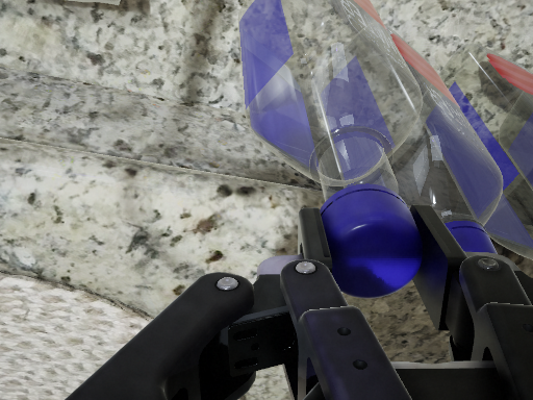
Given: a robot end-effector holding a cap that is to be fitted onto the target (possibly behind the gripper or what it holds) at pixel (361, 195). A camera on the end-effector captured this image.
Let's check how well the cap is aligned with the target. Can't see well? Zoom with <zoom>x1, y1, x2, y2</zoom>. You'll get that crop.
<zoom>250, 60, 480, 290</zoom>
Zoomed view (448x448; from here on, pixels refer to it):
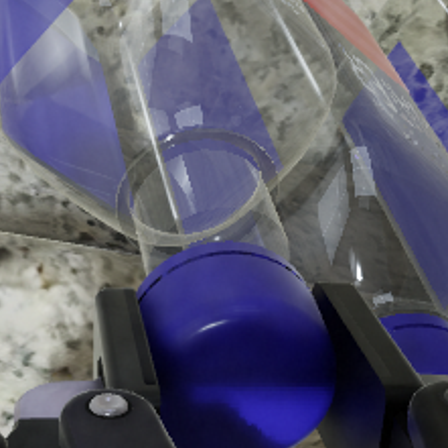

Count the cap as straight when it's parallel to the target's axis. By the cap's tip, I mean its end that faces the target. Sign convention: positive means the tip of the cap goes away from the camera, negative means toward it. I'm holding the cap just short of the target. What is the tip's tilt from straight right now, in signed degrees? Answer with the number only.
12

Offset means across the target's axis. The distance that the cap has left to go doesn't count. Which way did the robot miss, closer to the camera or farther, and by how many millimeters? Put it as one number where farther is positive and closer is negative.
-3.0 mm

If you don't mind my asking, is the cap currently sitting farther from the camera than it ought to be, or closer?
closer
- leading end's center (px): [218, 323]
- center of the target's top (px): [217, 264]
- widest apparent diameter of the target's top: 146 px
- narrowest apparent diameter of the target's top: 106 px
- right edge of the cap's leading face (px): [310, 296]
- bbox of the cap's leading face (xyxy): [126, 241, 312, 398]
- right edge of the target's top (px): [288, 243]
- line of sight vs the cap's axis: 34°
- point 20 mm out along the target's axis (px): [242, 343]

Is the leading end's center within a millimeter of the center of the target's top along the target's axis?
no
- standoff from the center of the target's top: 17.0 mm
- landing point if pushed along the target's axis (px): [199, 257]
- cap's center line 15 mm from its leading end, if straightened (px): [238, 390]
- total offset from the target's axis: 4.0 mm
